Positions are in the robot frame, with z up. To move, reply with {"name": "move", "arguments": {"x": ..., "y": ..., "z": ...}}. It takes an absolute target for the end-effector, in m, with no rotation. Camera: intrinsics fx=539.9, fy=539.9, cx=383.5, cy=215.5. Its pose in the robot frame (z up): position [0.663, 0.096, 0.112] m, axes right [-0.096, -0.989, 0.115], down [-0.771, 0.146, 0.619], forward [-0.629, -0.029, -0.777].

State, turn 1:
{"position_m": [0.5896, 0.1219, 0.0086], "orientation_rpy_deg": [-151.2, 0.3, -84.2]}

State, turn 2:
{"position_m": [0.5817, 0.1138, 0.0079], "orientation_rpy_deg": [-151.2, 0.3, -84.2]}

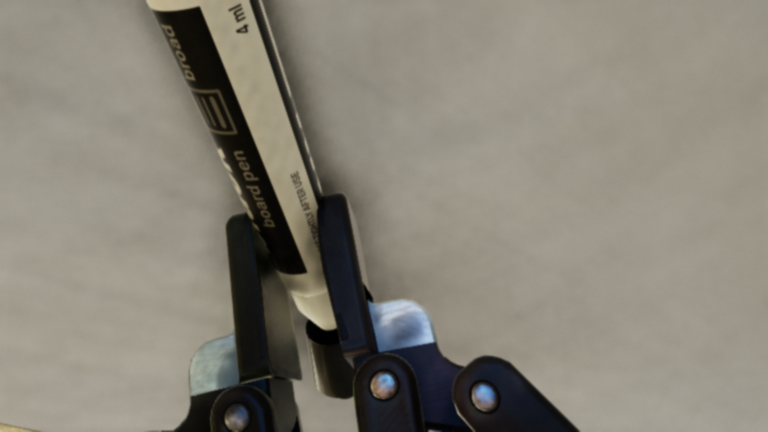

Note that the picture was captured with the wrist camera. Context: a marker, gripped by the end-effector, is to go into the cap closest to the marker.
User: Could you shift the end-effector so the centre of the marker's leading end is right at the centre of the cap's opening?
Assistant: {"name": "move", "arguments": {"x": 0.5783, "y": 0.1143, "z": 0.0076}}

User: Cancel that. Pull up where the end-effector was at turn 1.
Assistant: [0.5896, 0.1219, 0.0086]

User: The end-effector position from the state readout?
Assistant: [0.5817, 0.1138, 0.0079]

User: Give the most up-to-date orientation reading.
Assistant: [-151.2, 0.3, -84.2]

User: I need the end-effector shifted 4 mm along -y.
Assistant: {"name": "move", "arguments": {"x": 0.5817, "y": 0.1098, "z": 0.0079}}
